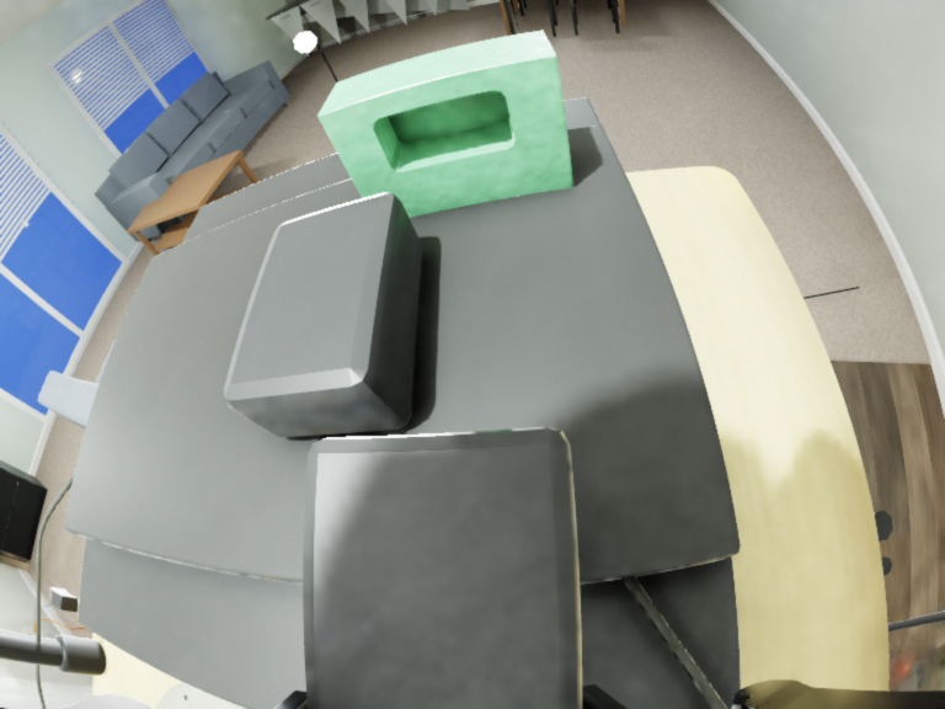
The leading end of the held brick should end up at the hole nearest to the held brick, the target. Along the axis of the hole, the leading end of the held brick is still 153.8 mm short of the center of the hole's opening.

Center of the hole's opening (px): (444, 132)
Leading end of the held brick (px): (441, 444)
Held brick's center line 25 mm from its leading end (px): (442, 538)
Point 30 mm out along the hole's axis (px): (441, 165)
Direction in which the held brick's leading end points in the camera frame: [-0.03, -0.91, 0.41]
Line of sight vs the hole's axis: 29.6 deg
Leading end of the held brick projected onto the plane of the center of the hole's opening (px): (452, 133)
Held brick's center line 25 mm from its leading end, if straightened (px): (440, 538)
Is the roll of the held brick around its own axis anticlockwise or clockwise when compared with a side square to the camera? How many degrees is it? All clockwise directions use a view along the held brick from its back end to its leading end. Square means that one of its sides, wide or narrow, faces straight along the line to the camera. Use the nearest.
11.8 deg anticlockwise
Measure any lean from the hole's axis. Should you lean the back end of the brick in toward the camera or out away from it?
toward
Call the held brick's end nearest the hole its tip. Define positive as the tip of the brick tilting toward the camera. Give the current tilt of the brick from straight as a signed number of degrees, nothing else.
6.4
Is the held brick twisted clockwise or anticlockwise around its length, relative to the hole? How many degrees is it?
5.7 deg clockwise
